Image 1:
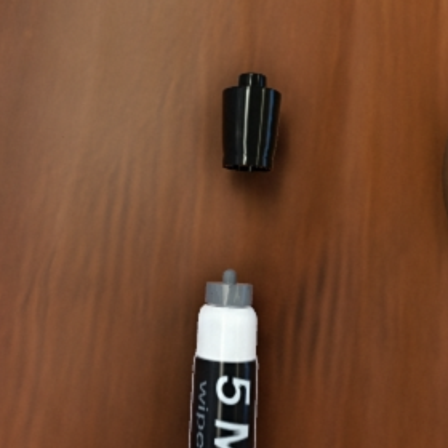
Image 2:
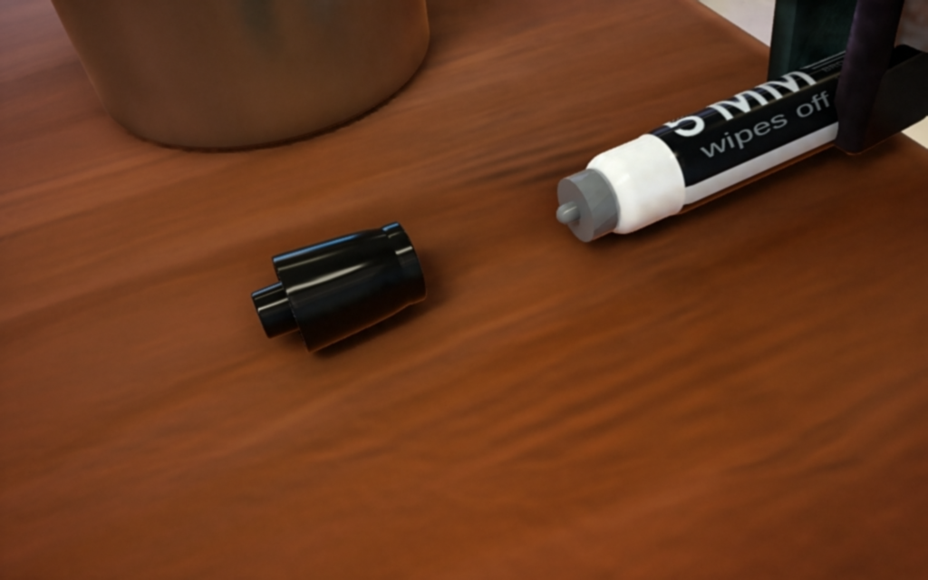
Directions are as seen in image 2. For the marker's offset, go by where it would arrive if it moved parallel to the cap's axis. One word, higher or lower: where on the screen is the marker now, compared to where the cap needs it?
lower
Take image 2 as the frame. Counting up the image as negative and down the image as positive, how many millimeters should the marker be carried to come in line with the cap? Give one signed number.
-2 mm
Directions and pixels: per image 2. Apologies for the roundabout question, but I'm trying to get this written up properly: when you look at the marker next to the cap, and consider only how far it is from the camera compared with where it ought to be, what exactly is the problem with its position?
It's too close to the camera
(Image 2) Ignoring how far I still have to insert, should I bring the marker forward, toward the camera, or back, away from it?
I should bring it back.
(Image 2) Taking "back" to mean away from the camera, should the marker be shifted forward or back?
back
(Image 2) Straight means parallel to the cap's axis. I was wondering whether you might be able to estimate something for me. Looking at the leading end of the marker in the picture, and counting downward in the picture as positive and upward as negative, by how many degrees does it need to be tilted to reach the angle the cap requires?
-2°
